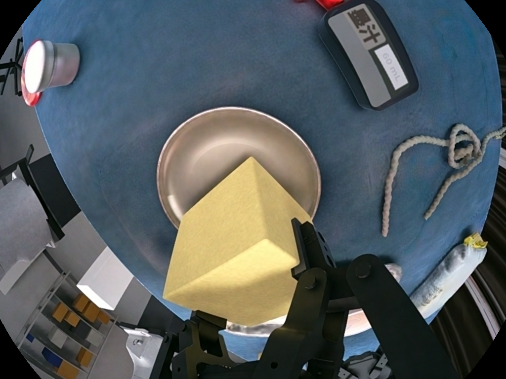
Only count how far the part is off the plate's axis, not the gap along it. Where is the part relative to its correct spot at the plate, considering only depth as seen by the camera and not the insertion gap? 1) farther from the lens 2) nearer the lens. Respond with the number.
1
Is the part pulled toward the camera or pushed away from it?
pushed
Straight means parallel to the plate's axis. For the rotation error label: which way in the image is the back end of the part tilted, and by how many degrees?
Right, 11°
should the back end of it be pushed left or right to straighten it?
left
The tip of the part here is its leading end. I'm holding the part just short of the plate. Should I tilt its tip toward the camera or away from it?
Away from the camera.
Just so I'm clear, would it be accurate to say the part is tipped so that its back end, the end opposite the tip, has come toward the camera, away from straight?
No
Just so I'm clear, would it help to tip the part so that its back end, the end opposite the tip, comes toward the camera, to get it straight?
Yes
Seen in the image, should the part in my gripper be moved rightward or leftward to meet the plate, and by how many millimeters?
Leftward, 14 mm
